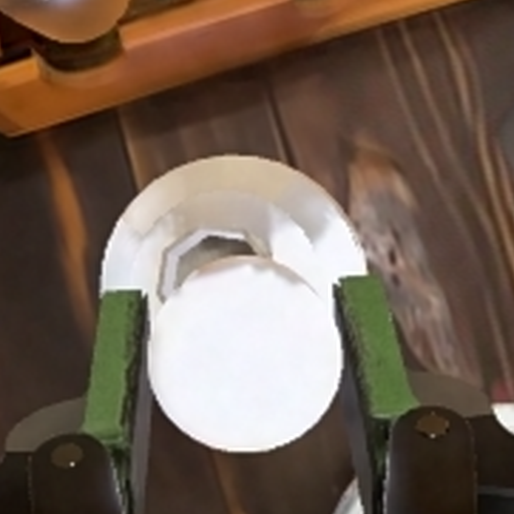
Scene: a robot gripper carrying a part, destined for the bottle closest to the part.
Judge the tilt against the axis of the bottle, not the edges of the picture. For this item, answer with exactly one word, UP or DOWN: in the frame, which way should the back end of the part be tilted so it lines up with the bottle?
UP

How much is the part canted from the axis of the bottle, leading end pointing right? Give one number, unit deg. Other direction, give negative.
-2.9

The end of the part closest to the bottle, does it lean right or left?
It leans left.

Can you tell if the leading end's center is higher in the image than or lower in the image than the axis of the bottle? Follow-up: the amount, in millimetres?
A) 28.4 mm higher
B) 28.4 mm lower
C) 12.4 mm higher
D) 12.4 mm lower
D

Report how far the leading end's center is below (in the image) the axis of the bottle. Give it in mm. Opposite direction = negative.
12.4

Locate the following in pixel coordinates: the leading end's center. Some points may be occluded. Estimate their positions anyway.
(245, 341)

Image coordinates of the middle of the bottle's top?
(214, 281)

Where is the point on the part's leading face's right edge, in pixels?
(332, 340)

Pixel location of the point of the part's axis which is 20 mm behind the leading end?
(244, 361)

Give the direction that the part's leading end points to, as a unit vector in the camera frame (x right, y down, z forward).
[0.00, 0.10, 0.99]

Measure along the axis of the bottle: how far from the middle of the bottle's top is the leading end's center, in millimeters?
Hard to tell from nearly end-on: roughly 24 to 44 mm. A look from the side would help.

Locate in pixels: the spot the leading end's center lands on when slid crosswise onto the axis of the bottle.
(199, 276)

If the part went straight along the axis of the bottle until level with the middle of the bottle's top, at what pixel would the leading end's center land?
(253, 335)
